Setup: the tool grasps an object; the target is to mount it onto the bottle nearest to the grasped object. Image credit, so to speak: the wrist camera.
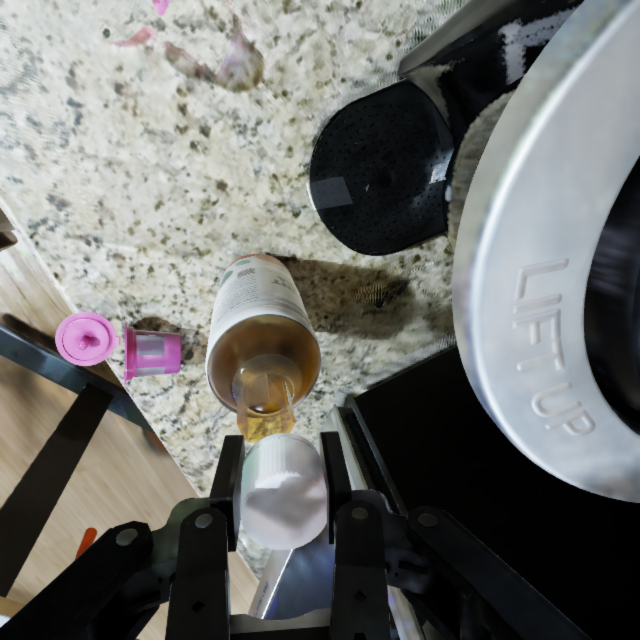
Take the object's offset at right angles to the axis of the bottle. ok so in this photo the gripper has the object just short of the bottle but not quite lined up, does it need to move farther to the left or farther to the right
farther to the left

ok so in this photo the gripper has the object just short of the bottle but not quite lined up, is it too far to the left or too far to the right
too far to the right

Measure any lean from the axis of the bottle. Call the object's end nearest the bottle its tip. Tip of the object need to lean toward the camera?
Yes

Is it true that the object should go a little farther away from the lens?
No

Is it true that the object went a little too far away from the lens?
Yes
